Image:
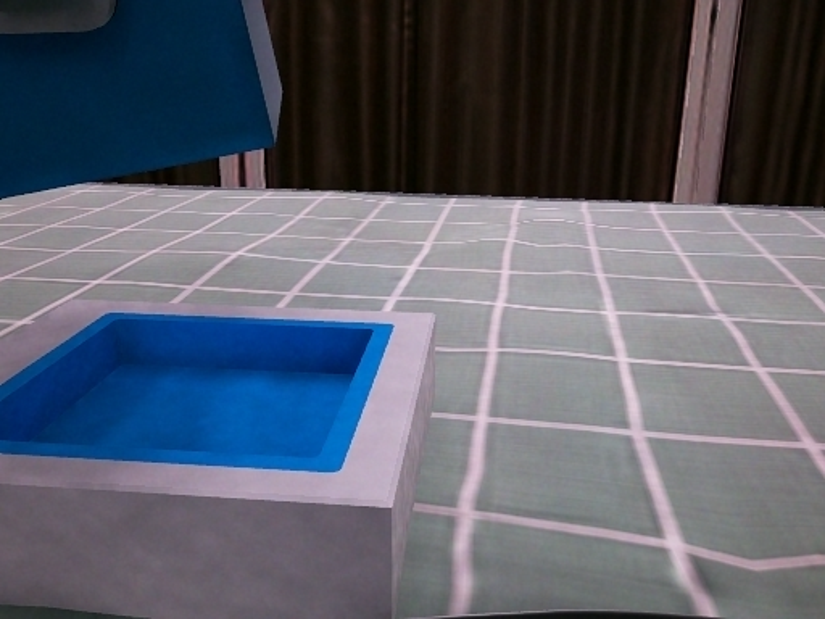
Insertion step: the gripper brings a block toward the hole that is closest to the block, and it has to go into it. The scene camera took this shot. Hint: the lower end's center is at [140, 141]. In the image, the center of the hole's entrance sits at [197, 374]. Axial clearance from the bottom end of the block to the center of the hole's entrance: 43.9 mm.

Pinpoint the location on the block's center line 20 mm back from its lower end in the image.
[112, 49]
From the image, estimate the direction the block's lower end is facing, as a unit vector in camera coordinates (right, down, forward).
[0.16, 0.89, 0.43]
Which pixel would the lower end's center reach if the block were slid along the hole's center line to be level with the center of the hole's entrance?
[158, 326]
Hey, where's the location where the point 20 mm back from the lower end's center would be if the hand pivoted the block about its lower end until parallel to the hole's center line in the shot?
[131, 47]
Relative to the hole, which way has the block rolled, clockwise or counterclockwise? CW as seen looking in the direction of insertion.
counterclockwise
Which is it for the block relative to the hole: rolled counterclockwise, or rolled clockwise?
counterclockwise
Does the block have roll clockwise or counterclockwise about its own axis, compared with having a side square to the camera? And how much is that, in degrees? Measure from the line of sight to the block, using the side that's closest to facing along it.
clockwise, 13°
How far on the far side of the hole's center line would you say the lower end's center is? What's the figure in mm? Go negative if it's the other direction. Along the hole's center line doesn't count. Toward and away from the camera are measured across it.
33.4
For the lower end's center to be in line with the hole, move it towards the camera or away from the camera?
towards
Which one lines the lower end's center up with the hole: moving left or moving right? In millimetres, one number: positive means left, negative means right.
-7.4
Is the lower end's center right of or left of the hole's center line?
left
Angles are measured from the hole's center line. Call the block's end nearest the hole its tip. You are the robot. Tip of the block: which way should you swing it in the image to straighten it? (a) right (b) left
b
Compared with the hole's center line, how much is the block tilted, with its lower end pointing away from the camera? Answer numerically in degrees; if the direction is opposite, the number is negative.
4
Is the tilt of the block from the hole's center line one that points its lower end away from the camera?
yes
